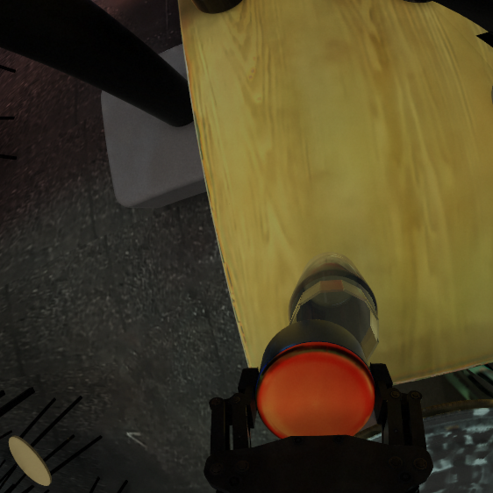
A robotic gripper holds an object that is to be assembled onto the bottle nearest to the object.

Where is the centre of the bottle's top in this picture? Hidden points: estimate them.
(334, 333)
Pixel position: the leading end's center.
(313, 368)
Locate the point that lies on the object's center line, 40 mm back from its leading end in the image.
(316, 401)
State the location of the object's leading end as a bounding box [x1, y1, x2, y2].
[262, 318, 364, 412]
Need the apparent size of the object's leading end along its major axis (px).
103 px
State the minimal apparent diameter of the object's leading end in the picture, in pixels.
93 px
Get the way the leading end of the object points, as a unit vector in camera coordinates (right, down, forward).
[0.03, -0.25, 0.97]
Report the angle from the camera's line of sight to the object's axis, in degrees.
24°
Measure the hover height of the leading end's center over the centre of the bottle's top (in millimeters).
9.1 mm
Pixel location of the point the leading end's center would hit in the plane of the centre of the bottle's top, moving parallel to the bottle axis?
(314, 362)
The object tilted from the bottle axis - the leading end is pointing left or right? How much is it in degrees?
left, 4°
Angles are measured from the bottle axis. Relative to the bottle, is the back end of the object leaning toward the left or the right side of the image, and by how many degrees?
Toward the right side, 4 degrees
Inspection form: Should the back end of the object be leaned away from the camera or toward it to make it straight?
The back end should be leaned 2° away from the camera.
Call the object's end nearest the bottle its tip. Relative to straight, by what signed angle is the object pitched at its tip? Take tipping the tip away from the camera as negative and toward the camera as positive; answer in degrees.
-2°
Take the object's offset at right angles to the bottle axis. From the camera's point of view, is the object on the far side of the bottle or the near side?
The far side
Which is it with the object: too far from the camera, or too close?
Too far from the camera, 19.5 mm.
